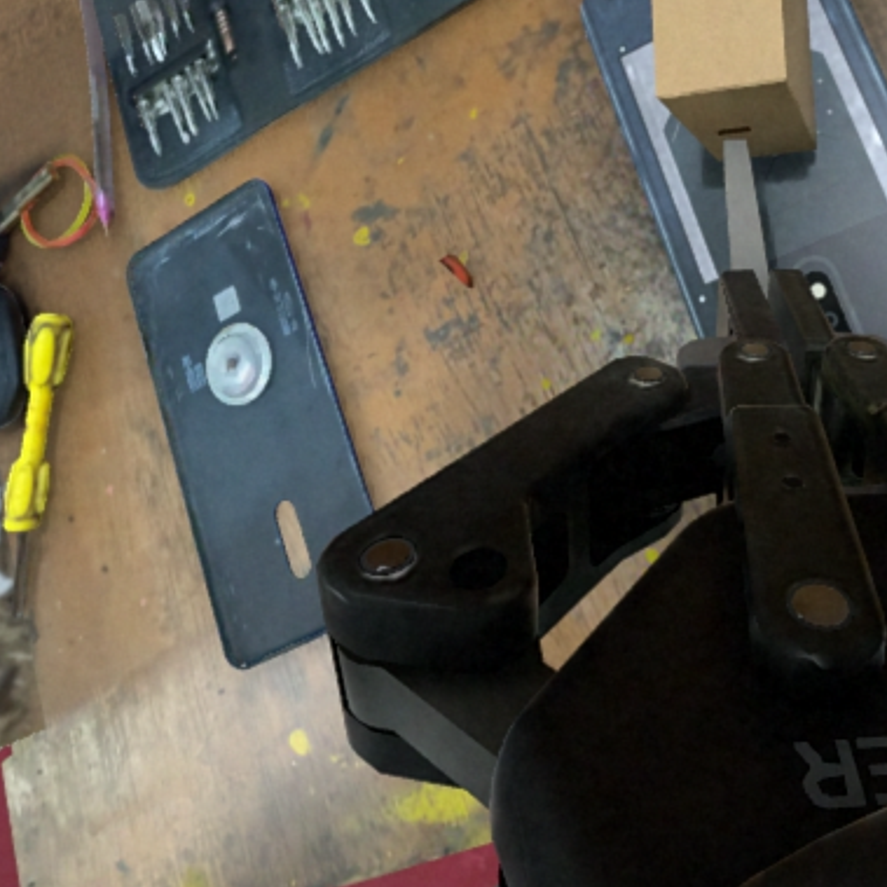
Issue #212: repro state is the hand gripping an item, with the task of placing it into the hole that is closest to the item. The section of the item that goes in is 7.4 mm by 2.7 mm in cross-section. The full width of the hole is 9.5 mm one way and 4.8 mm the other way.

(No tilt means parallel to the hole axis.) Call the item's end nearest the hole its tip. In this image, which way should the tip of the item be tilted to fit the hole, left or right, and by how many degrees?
Right, 3 degrees
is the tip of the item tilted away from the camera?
yes
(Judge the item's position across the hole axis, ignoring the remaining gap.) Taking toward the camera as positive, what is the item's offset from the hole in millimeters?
6.4 mm
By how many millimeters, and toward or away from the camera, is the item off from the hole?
6.4 mm toward the camera.
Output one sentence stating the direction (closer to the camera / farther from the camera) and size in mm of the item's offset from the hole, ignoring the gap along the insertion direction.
The item is 6.4 mm closer to the camera.
